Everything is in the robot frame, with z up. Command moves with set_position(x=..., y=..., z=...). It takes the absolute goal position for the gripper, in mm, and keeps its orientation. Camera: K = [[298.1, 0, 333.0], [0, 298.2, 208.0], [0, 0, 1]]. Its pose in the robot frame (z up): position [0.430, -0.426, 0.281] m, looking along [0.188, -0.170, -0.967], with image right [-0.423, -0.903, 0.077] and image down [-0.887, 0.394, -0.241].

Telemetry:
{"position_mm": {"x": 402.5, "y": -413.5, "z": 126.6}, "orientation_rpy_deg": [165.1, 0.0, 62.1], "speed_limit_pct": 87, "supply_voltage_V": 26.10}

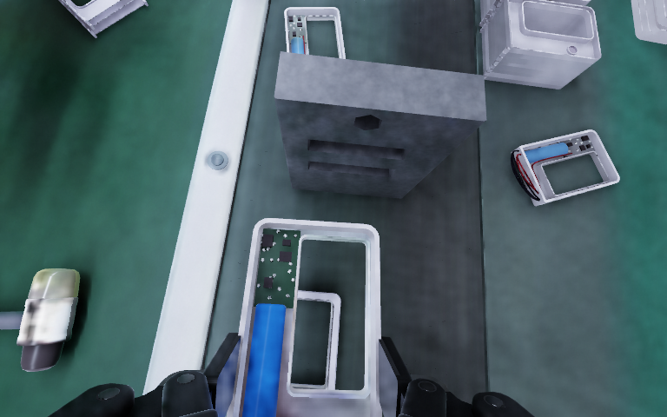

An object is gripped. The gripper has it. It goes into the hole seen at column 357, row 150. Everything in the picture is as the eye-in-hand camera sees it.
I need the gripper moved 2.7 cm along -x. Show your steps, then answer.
Now at {"x": 402.5, "y": -413.5, "z": 126.6}
Move by {"x": -27.0, "y": 0.0, "z": 0.0}
x: 402.5 - 27.0 = 375.5
y: -413.5 + 0.0 = -413.5
z: 126.6 + 0.0 = 126.6
=> set_position(x=375.5, y=-413.5, z=126.6)
